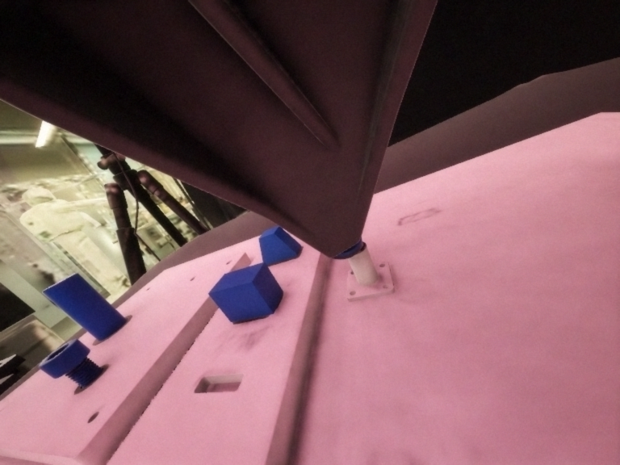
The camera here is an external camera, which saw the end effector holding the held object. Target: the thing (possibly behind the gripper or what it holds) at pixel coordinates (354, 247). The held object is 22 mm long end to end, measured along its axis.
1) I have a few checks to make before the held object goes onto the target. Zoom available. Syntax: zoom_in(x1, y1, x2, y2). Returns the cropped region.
zoom_in(280, 200, 380, 300)
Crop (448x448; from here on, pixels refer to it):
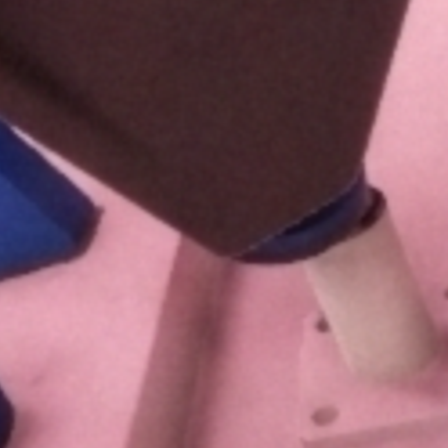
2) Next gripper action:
Tilt the held object's top 8 deg left and 17 deg farther from the camera, pivoting on its leading end. Move the held object 3.8 mm right and 0.7 mm closer to the camera. Then push it straight on.
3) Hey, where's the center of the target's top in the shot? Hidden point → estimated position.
[334, 210]
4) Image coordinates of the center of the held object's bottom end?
[280, 203]
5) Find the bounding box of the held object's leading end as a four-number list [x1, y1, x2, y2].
[195, 144, 369, 270]
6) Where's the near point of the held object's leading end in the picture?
[301, 265]
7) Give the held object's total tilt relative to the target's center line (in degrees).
18 deg
